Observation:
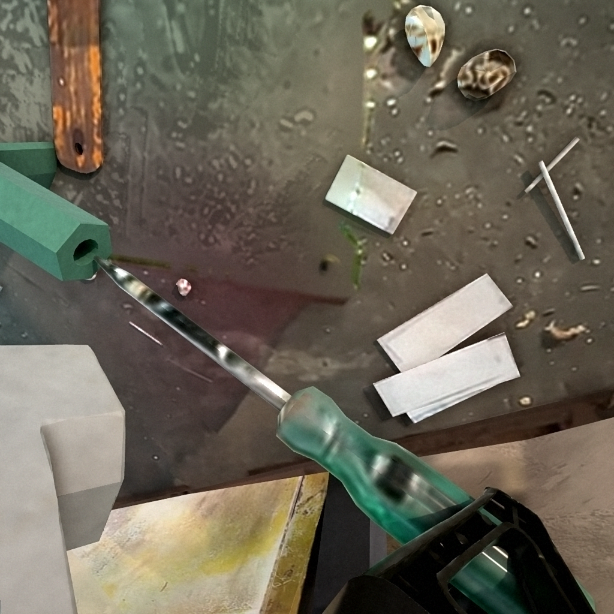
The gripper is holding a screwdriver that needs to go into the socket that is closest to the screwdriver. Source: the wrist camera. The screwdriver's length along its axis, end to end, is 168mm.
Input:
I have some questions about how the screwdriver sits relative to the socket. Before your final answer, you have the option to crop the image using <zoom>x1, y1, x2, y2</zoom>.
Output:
<zoom>60, 220, 170, 330</zoom>
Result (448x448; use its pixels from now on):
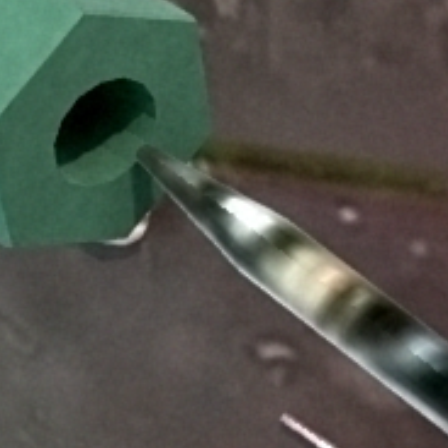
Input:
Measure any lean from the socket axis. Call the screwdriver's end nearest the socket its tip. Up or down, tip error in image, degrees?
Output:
Up 5°
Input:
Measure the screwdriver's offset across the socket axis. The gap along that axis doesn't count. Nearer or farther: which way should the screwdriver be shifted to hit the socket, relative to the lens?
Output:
Nearer
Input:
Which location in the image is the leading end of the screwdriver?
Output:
(144, 152)
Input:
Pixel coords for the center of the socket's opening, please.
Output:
(106, 132)
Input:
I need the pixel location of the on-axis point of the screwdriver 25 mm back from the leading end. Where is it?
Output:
(361, 320)
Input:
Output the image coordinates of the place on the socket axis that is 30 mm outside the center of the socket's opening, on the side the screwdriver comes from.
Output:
(397, 311)
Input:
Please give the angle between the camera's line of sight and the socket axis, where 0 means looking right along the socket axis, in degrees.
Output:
50°
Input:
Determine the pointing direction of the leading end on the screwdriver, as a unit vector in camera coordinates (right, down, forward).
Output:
[-0.80, -0.55, 0.26]
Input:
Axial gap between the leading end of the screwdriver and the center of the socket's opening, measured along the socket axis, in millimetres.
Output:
1 mm
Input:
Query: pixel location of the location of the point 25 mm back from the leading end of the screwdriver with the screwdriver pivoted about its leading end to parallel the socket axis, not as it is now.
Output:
(380, 297)
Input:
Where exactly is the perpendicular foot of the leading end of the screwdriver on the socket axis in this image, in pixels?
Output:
(116, 138)
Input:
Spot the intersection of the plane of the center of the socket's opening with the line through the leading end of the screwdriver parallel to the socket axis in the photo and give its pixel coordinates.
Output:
(134, 146)
